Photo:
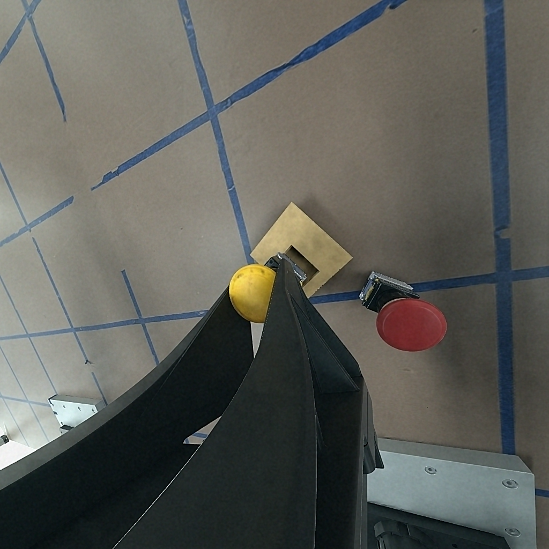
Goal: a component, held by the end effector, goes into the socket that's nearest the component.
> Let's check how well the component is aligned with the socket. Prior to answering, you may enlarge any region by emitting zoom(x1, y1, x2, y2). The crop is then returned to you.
zoom(230, 210, 350, 330)
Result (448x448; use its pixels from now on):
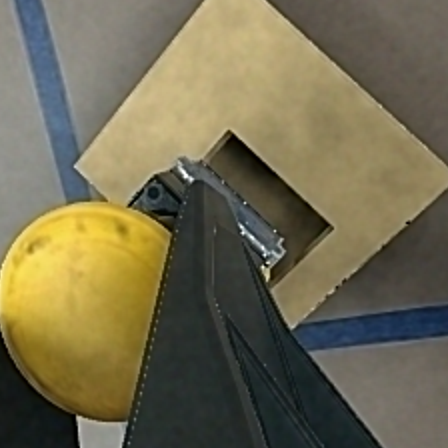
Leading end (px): (208, 234)
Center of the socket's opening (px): (242, 219)
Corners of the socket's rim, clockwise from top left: (228, 128), (335, 228), (254, 305), (156, 210)
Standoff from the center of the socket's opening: 2 mm
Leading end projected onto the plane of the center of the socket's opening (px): (210, 232)
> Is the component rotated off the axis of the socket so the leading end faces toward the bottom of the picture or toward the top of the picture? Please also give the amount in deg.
Down, 1°
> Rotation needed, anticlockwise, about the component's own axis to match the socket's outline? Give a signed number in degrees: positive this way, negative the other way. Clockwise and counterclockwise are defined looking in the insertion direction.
0
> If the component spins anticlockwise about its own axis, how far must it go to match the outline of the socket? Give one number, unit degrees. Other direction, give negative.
0
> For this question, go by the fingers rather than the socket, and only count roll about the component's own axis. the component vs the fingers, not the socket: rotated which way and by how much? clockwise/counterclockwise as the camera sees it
counterclockwise, 25°
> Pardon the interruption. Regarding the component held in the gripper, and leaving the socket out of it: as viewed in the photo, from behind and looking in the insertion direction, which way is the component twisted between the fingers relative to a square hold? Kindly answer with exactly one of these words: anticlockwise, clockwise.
anticlockwise
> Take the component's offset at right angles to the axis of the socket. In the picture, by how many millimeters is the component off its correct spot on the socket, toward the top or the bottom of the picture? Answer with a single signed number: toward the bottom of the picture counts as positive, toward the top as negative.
+4 mm
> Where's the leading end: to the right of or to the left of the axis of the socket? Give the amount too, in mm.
Left, 9 mm
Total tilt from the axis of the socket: 1°
